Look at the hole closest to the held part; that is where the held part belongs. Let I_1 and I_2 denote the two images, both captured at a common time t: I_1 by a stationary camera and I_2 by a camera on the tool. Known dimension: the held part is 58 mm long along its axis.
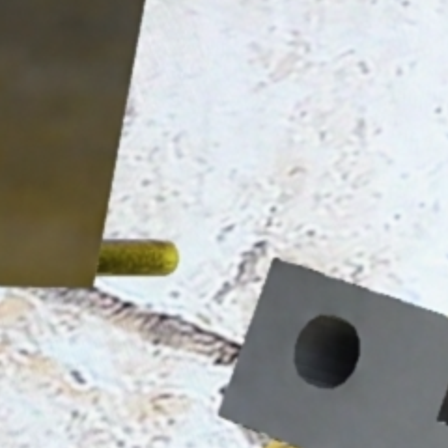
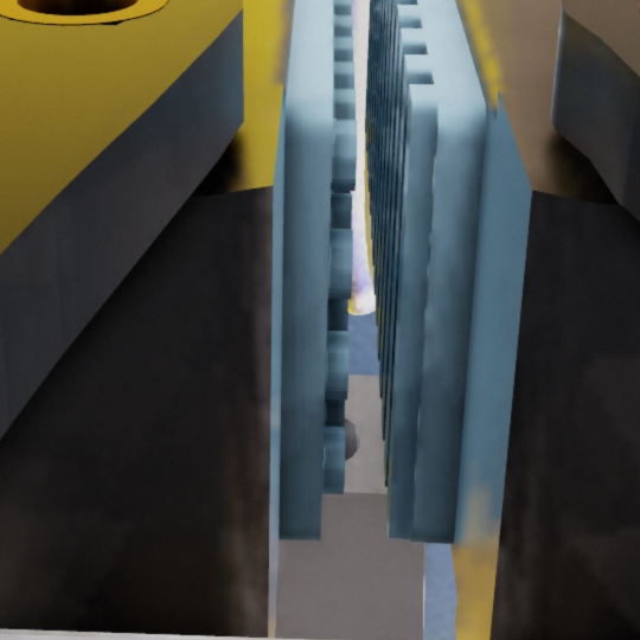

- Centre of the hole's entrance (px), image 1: [326, 351]
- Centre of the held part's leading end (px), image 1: [169, 257]
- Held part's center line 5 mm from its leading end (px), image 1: [129, 256]
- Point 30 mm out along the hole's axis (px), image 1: [118, 286]
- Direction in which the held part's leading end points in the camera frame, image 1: [0.54, -0.02, 0.84]
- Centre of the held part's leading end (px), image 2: [361, 310]
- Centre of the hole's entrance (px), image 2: [321, 439]
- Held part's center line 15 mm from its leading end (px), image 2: [359, 156]
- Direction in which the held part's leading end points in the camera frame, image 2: [0.04, 0.90, 0.42]
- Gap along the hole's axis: 20.3 mm
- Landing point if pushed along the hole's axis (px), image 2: [365, 467]
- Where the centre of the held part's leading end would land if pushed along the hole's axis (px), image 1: [303, 303]

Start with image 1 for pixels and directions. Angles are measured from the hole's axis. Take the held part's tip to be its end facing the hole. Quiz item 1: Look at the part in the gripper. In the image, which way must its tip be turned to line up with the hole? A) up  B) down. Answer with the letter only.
B

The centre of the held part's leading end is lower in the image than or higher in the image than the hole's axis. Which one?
Higher

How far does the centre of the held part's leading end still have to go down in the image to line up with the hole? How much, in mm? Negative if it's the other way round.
3.8

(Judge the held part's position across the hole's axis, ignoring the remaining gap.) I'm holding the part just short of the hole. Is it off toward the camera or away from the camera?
It's off away from the camera.

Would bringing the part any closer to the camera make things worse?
No
